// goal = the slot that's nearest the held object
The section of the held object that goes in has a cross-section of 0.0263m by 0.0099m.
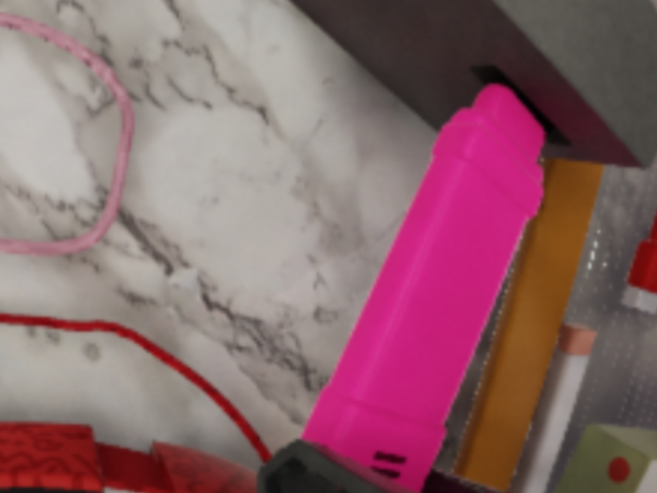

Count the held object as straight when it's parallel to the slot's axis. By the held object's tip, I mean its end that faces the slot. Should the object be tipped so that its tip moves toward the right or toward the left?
Its tip should move toward the right.
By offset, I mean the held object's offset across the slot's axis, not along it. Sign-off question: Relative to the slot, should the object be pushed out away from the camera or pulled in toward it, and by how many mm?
Out away from the camera, 3.1 mm
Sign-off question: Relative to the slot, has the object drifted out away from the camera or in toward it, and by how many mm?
In toward the camera, 3.1 mm
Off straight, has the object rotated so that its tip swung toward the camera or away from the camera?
Away from the camera
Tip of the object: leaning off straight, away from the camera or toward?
Away
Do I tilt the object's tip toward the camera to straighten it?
Yes.
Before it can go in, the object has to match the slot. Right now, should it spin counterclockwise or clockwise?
counterclockwise
